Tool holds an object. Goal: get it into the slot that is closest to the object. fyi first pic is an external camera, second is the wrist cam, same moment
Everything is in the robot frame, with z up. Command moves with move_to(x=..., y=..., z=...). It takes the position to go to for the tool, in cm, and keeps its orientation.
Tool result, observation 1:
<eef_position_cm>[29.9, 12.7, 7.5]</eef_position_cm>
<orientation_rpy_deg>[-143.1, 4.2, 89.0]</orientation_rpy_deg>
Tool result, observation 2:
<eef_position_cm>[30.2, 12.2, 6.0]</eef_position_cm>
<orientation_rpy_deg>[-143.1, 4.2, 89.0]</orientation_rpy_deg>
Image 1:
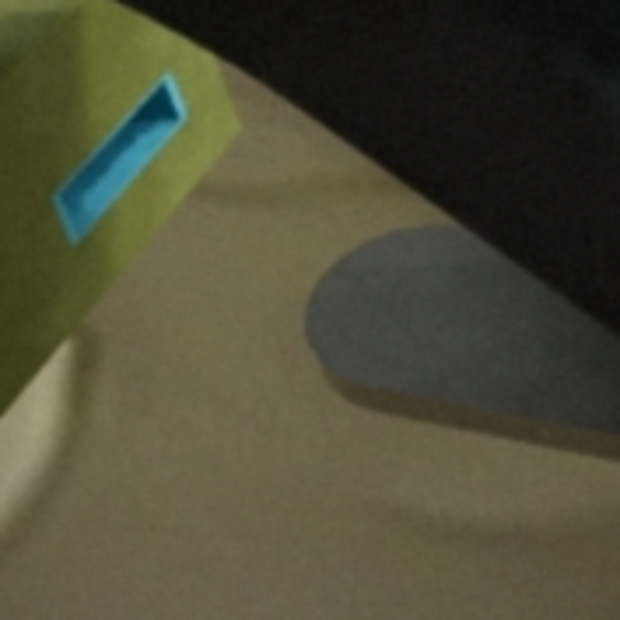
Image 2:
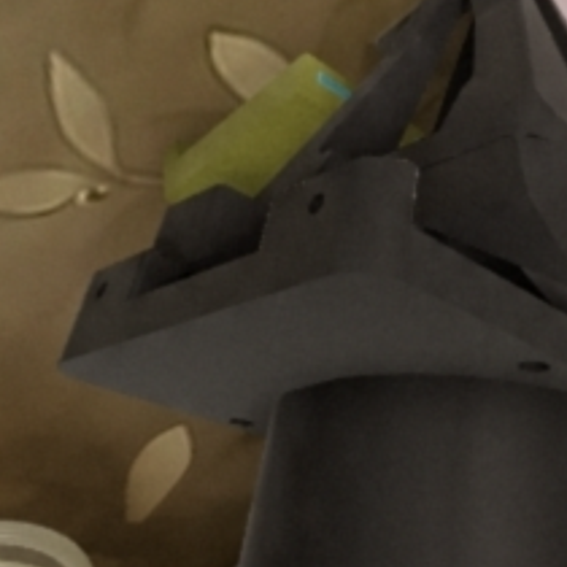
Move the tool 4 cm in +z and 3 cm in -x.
move_to(x=27.2, y=12.2, z=10.0)
